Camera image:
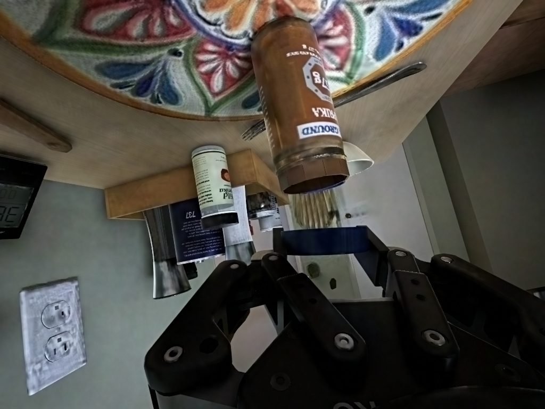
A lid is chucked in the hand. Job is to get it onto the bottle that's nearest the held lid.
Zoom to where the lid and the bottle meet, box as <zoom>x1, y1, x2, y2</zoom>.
<zoom>240, 130, 400, 290</zoom>
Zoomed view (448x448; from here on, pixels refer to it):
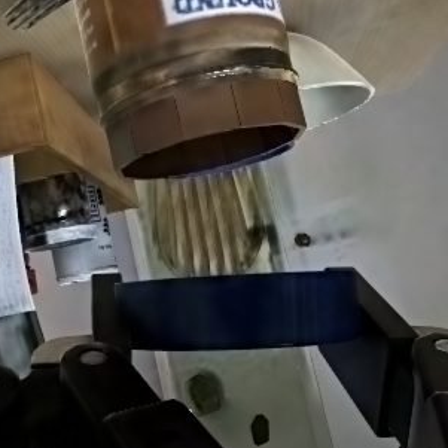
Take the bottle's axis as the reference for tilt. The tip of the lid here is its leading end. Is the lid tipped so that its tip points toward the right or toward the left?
Its tip points toward the right.
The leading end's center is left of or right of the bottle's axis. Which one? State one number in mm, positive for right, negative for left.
-1.1
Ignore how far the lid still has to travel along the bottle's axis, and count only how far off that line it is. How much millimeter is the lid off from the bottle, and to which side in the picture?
1.1 mm to the left
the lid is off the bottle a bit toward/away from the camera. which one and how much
toward, 7.5 mm
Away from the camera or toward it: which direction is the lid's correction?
Away from the camera.
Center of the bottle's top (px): (208, 155)
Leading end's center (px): (231, 278)
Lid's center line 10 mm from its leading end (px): (235, 325)
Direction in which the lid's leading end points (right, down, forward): [-0.05, -0.99, 0.13]
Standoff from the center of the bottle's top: 28.5 mm
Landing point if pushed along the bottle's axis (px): (202, 151)
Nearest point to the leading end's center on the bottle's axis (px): (236, 277)
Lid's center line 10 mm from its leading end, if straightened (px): (242, 324)
